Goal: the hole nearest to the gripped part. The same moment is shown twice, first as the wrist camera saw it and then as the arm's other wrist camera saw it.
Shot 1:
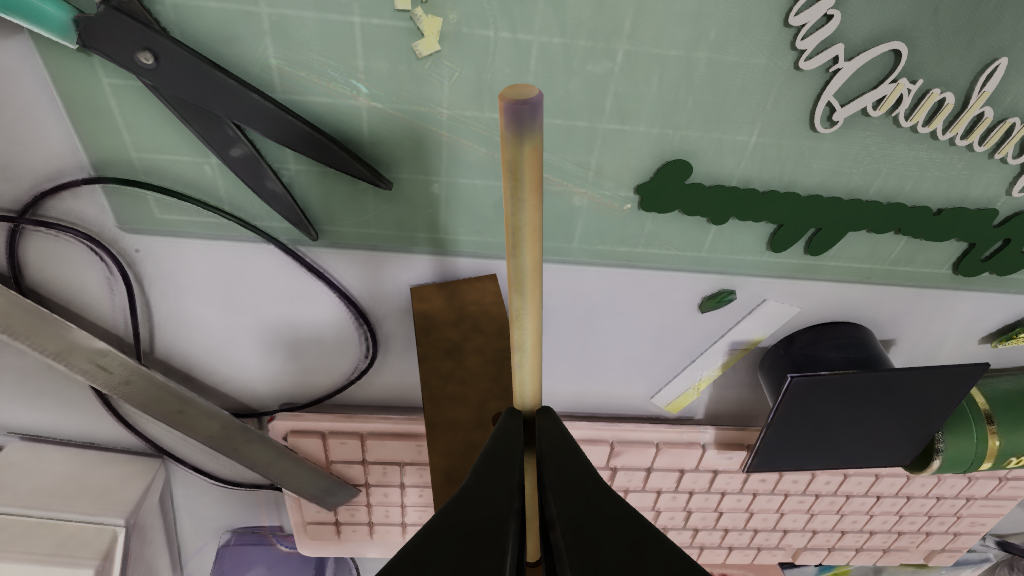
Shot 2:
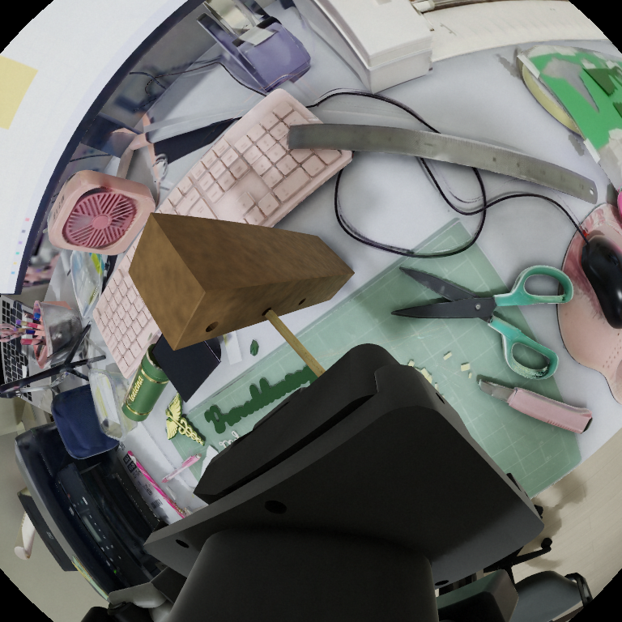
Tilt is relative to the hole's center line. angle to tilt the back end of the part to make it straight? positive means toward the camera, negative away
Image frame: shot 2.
+2°

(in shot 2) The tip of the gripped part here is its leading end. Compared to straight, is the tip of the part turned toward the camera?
Yes
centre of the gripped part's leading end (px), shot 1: [531, 552]
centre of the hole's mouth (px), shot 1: [532, 554]
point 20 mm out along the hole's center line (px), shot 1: [530, 521]
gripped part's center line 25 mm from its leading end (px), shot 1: [530, 507]
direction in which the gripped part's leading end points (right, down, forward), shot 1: [0.03, 0.74, 0.68]
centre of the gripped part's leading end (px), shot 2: [268, 312]
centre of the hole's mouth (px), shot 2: [266, 311]
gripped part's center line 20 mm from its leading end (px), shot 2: [291, 339]
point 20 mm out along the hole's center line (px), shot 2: [289, 338]
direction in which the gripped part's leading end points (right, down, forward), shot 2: [-0.66, -0.73, 0.18]
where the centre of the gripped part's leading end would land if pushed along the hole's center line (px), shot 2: [267, 311]
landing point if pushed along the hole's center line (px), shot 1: [531, 554]

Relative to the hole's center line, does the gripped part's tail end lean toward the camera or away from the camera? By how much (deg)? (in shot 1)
1 degree away
